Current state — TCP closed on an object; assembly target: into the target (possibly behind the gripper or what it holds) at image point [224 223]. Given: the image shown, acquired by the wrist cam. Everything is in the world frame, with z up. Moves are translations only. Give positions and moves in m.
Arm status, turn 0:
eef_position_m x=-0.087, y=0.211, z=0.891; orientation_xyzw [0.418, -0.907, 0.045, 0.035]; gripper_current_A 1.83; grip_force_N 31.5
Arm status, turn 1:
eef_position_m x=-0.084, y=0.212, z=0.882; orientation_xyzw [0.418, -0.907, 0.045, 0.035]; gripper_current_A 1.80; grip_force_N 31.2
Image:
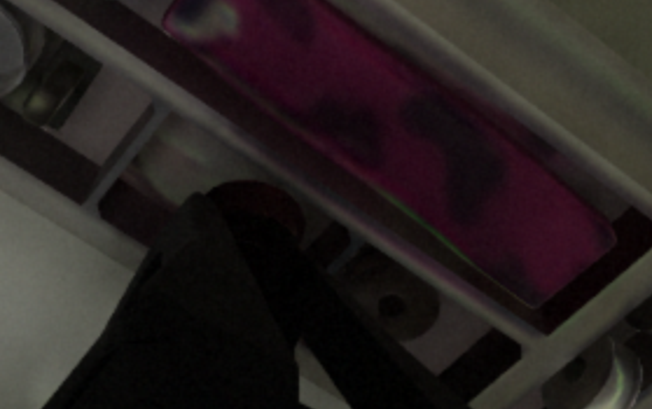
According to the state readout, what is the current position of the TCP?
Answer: x=-0.084, y=0.212, z=0.882
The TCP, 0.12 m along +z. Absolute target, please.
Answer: x=-0.084, y=0.212, z=1.002
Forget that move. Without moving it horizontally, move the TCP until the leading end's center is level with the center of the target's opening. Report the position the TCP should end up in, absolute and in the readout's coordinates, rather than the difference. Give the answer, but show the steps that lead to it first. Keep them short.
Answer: Now at x=-0.084, y=0.212, z=0.882
Move by x=0.000, y=0.000, z=-0.005
x: -0.084 + 0.000 = -0.084
y: 0.212 + 0.000 = 0.212
z: 0.882 - 0.005 = 0.877
So: x=-0.084, y=0.212, z=0.877
